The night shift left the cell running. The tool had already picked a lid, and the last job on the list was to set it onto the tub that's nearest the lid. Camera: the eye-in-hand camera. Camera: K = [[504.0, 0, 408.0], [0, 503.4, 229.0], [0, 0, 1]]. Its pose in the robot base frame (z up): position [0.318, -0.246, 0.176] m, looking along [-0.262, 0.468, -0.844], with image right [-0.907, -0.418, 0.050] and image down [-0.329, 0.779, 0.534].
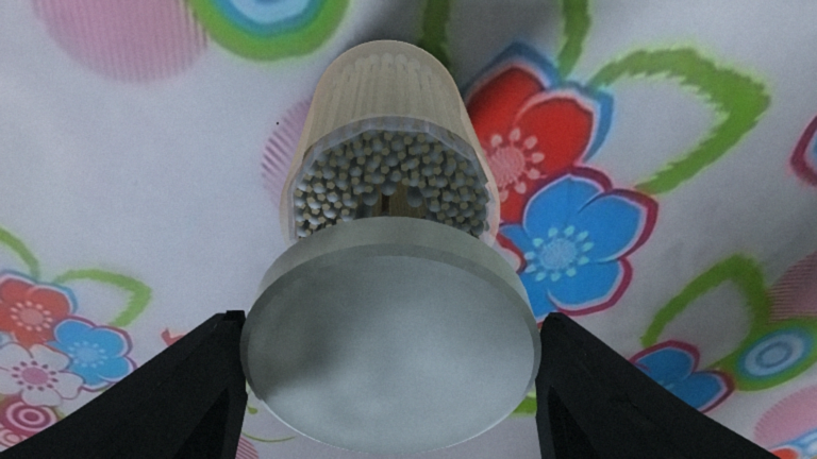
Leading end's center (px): [393, 334]
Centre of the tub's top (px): [391, 222]
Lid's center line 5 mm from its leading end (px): [392, 353]
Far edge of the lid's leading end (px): [396, 421]
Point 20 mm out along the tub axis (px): [393, 272]
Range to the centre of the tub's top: 12.2 cm
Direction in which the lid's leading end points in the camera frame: [-0.02, -0.55, 0.84]
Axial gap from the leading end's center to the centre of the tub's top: 31 mm
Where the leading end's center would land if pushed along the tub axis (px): [390, 246]
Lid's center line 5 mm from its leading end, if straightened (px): [393, 352]
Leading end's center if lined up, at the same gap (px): [394, 306]
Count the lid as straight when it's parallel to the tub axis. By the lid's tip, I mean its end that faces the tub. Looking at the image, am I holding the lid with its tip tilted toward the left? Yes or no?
No
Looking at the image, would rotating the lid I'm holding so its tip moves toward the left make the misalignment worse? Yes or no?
No
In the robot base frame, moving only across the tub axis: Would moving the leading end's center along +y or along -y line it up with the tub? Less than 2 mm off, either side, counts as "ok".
-y
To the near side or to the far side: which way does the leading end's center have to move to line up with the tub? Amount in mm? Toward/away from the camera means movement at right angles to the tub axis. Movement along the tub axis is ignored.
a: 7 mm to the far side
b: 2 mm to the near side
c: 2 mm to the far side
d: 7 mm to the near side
d
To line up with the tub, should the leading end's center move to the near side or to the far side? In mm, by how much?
Near side, 7 mm
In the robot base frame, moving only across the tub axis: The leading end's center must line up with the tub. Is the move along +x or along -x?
+x
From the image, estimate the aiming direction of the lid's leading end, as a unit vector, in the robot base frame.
[-0.02, -0.03, -1.00]
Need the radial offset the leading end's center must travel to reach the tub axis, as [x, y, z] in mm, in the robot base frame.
[2.6, -6.6, 0.0]
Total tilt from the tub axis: 2°
